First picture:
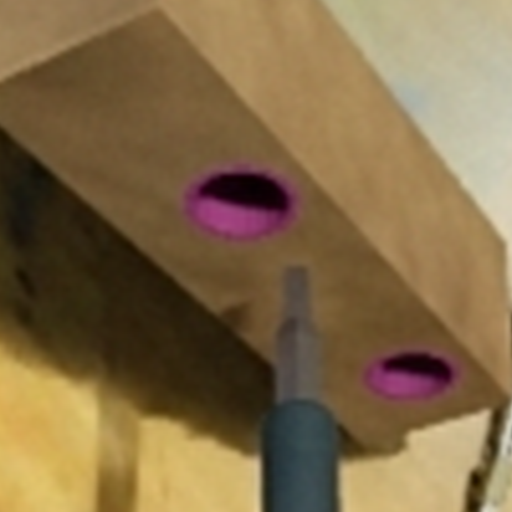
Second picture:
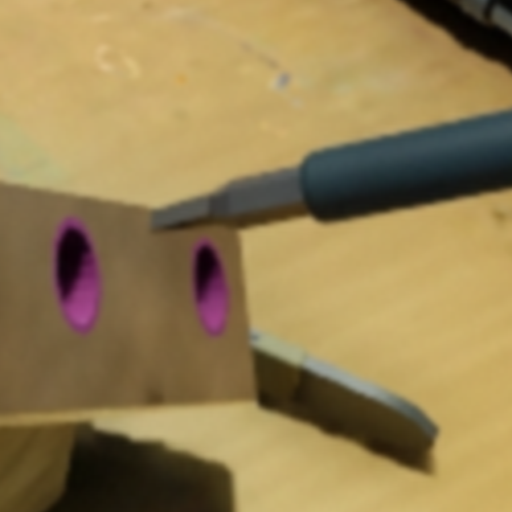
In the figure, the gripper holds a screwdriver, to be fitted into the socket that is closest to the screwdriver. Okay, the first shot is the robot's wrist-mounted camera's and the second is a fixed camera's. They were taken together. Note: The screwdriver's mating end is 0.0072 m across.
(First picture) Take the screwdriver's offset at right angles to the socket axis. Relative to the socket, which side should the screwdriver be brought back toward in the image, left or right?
Left
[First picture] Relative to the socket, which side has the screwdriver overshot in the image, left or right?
Right
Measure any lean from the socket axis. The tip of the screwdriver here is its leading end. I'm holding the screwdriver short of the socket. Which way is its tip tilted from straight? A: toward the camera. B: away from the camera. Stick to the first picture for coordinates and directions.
B
